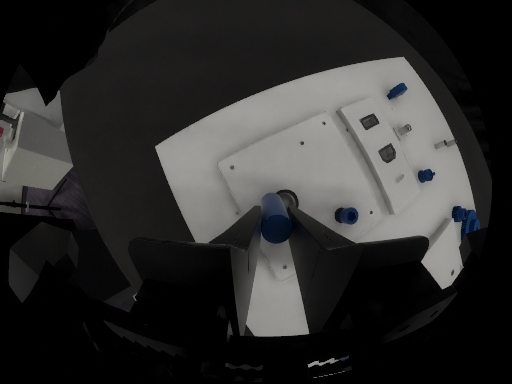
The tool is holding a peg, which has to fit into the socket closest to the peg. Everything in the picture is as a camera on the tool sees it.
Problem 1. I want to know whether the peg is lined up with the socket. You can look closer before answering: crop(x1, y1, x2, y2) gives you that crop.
crop(210, 150, 310, 250)
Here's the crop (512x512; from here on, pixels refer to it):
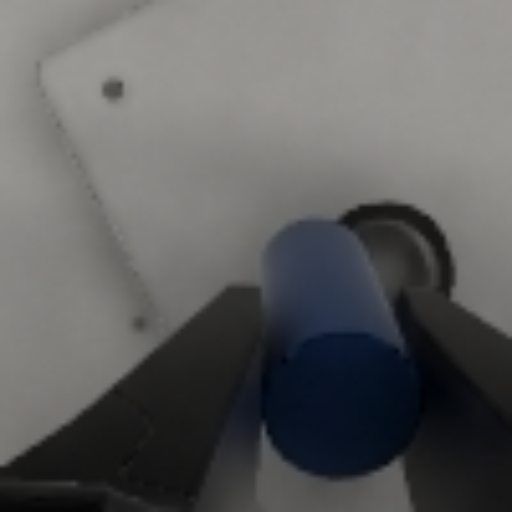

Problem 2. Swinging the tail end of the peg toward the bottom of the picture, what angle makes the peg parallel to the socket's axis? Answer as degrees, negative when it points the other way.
-18

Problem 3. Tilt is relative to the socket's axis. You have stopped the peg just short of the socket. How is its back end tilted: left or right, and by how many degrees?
Left, 2°

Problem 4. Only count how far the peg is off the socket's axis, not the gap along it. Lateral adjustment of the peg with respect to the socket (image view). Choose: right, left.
Right

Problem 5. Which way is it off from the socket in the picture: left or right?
Left

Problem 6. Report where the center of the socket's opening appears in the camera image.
(384, 274)

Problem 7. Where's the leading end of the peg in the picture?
(314, 270)

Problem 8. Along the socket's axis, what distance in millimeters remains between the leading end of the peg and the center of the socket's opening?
Can't tell exactly when looking along the axis: probably 0 to 16 mm. A side view would settle it.

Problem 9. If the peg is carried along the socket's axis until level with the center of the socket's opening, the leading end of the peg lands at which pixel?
(312, 271)

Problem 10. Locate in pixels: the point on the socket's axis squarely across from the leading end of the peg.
(387, 273)
